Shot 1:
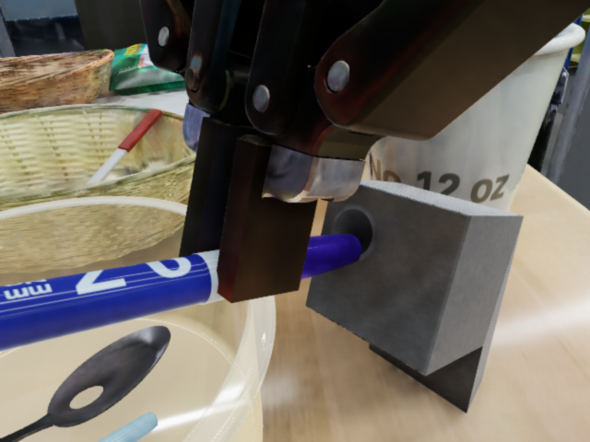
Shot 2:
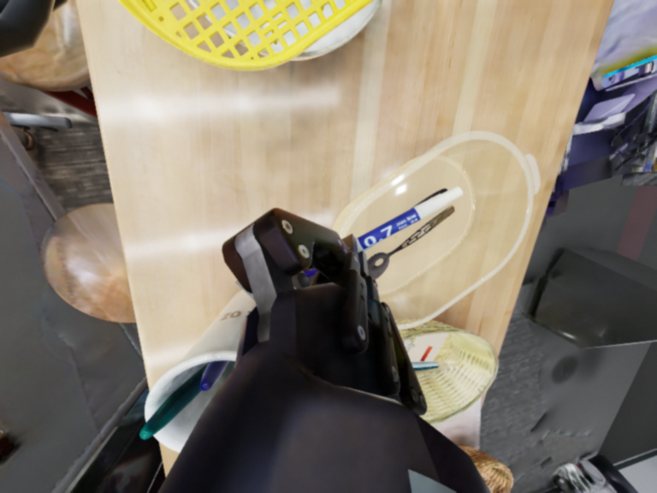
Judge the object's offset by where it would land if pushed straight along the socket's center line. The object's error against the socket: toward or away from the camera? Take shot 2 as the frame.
Away
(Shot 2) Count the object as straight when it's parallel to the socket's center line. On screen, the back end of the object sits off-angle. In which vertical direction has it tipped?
Up
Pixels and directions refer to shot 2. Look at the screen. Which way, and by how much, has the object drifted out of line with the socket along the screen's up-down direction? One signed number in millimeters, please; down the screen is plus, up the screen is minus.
-5.4 mm
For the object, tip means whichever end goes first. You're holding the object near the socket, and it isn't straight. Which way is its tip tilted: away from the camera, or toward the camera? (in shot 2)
toward
